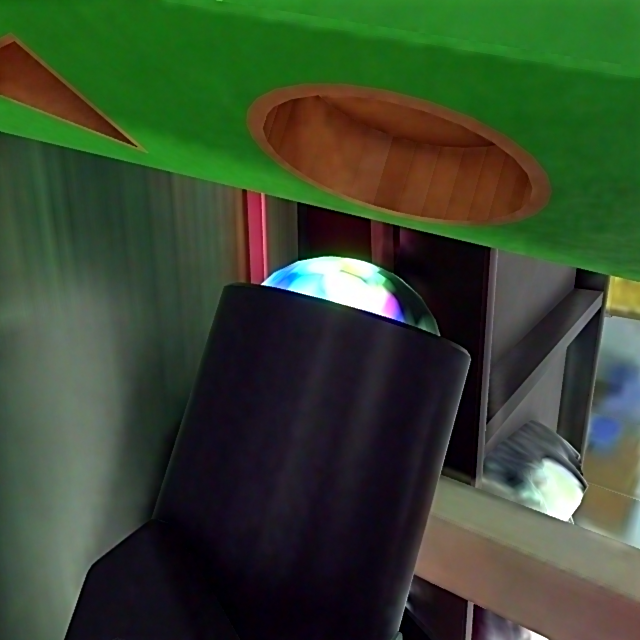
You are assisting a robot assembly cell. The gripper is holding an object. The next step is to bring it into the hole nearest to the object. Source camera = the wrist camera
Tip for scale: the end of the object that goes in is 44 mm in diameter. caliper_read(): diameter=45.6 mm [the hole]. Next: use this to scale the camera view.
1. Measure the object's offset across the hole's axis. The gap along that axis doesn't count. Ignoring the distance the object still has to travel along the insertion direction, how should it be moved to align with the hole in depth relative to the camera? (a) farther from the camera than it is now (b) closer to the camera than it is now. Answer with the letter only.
b

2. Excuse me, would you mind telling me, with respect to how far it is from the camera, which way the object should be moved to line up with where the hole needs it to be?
Nearer the camera
